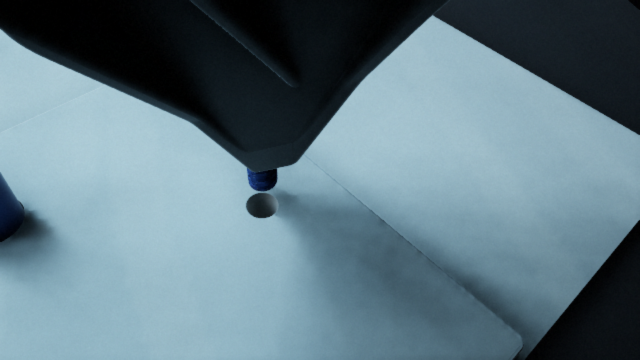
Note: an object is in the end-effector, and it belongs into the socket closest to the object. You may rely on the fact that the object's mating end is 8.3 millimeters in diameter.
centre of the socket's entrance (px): (262, 205)
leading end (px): (262, 179)
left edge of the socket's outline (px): (246, 205)
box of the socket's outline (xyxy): [246, 192, 277, 217]
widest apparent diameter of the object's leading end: 30 px
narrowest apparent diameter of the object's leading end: 25 px
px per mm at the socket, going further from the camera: 2.8
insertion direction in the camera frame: [-0.06, 0.64, 0.77]
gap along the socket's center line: 6.6 mm
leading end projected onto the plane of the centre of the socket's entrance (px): (263, 193)
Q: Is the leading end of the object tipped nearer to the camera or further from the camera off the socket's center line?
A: further
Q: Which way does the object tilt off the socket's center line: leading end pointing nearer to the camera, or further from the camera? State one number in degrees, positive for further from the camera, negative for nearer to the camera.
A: 7
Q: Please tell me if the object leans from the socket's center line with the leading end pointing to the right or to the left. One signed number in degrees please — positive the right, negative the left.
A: 1
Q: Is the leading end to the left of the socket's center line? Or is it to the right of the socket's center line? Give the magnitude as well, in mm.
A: right, 0.4 mm
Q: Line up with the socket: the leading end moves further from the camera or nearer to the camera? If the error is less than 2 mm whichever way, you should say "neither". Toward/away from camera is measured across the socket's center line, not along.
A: nearer
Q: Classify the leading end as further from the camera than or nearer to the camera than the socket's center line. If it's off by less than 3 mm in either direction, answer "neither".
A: further
